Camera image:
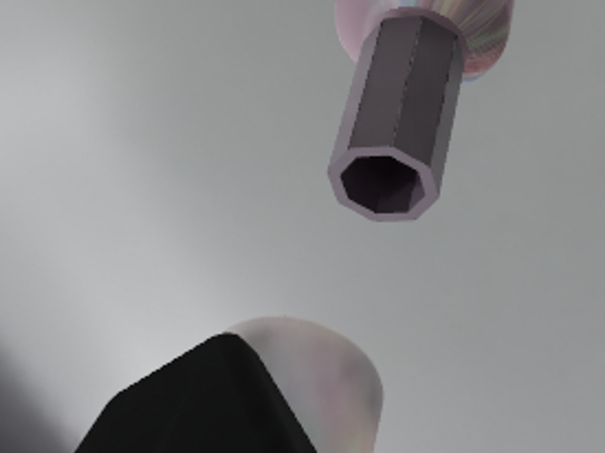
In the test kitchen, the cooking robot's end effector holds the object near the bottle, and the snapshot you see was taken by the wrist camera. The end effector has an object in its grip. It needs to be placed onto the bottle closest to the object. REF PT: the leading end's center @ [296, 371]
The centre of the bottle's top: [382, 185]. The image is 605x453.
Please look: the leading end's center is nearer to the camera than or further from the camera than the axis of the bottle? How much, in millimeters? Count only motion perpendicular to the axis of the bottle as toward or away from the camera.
Nearer, 7 mm

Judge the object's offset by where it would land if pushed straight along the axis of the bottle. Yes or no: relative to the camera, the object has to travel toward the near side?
No

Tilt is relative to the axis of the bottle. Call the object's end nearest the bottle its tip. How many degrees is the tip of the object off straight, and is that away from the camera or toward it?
3°, away from the camera
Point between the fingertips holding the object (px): [245, 434]
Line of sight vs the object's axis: 53°
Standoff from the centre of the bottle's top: 32 mm
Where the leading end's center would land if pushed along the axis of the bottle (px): [358, 135]
